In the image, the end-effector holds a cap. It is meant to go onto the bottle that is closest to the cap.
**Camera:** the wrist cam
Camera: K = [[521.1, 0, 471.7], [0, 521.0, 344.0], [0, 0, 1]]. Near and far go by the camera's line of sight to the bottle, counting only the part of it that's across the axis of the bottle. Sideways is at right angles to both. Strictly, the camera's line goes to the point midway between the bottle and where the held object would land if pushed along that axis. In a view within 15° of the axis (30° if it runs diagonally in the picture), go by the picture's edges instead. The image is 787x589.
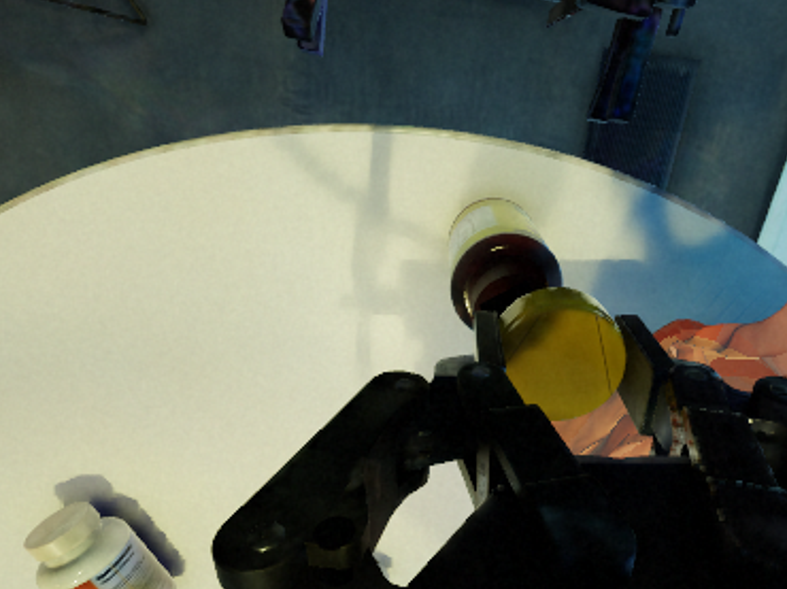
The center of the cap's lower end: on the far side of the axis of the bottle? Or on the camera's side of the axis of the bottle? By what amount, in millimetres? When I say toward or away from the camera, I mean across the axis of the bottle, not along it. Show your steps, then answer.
Leading end at [552, 344], bottle at [514, 314]
Gap along the axis ≈ 36.4 mm
Pushed straight on, it lands at [534, 301]
Its miss has a component of 5.2 px towards the camera
Scale that way ≈ 2.33 px/mm
Offset = 5.2 / 2.33 = 2.2 mm
Final answer: 2.2 mm to the camera's side
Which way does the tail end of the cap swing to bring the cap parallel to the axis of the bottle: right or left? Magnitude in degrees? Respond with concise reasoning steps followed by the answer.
Leading end at [552, 344]
10 mm back along its center line: [557, 359]
If it were straight, that would be at [558, 358]
The difference has a component of 0.5 px left
At about 3.27 px/mm, that's 0.5 / 3.27 = 0.2 mm
Its tail end leans asin(0.2 / 10) = 1° that way, so its leading end points right
Final answer: 1° right
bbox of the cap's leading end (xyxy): [490, 286, 613, 395]
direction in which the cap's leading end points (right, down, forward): [-0.04, -0.47, 0.88]
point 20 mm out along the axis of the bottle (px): [521, 336]
